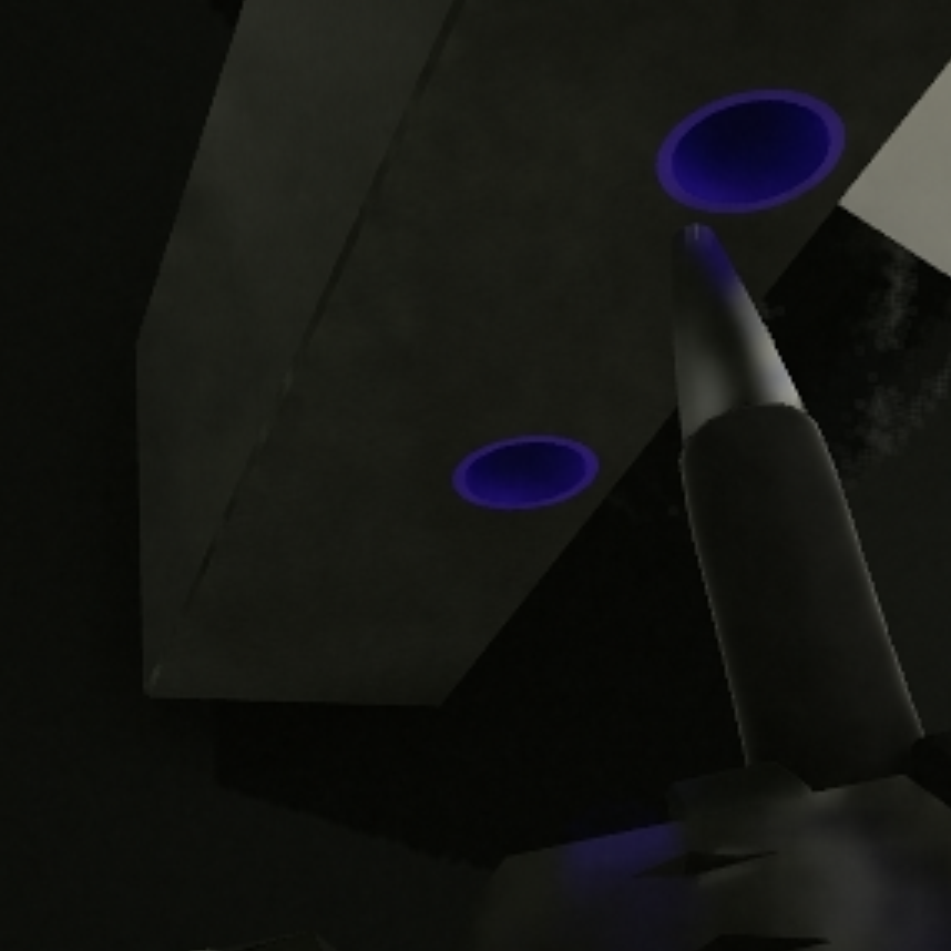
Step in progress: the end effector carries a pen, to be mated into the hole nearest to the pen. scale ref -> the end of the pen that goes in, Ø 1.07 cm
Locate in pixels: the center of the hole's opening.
(750, 154)
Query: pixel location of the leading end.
(692, 239)
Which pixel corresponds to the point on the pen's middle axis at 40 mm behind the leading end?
(821, 707)
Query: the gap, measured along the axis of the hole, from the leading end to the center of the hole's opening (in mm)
7 mm
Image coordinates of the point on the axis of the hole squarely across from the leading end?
(765, 223)
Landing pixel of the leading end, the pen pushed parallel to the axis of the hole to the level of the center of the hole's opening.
(679, 169)
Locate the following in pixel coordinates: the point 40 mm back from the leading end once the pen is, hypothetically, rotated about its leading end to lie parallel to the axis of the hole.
(784, 733)
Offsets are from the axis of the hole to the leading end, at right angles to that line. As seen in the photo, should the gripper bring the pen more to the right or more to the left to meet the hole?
It should bring it more to the right.
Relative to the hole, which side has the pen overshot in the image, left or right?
Left
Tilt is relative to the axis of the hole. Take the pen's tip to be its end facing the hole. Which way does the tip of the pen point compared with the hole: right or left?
Left
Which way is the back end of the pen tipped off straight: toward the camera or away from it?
The back end is tipped toward the camera.
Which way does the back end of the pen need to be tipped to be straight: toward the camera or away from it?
The back end needs to be tipped away from the camera.
